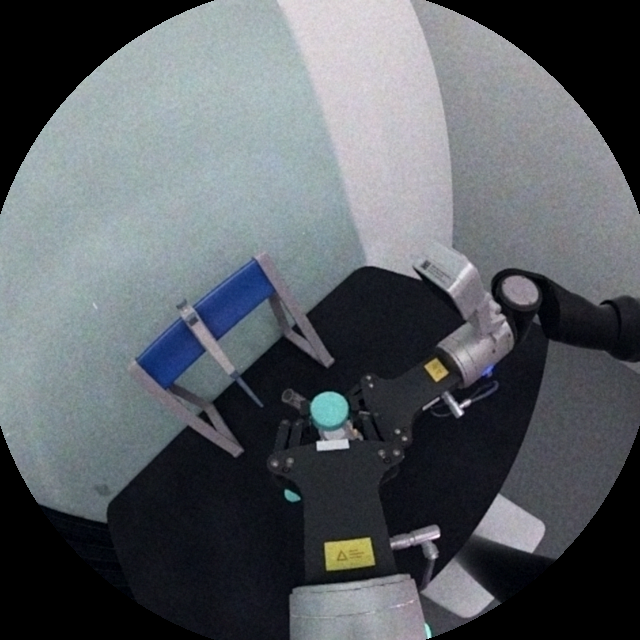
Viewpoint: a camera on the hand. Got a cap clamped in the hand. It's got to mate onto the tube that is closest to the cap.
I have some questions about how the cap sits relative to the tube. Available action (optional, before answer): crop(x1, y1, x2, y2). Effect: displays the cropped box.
crop(290, 380, 390, 480)
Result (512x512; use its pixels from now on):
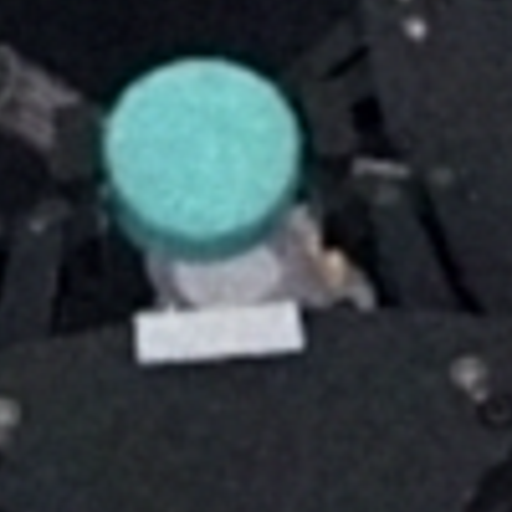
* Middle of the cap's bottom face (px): (200, 173)
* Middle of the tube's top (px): (218, 246)
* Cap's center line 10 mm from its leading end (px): (201, 153)
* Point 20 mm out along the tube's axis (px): (191, 214)
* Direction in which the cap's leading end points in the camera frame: [0.03, 0.69, 0.73]
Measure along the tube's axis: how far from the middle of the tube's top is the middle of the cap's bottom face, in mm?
Can't tell exactly from this far: roughly 4 to 28 mm. A closer look would settle it.
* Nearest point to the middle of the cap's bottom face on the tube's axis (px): (190, 212)
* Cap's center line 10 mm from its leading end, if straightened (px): (186, 153)
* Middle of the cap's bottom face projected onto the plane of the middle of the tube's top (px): (227, 211)
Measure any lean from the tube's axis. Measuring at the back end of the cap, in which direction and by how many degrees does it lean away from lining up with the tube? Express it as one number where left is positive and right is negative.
-14°
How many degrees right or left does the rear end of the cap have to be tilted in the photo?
14° left.
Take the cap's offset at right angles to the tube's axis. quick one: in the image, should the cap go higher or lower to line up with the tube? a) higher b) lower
b
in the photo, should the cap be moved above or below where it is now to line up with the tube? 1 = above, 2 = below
2
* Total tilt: 15 degrees
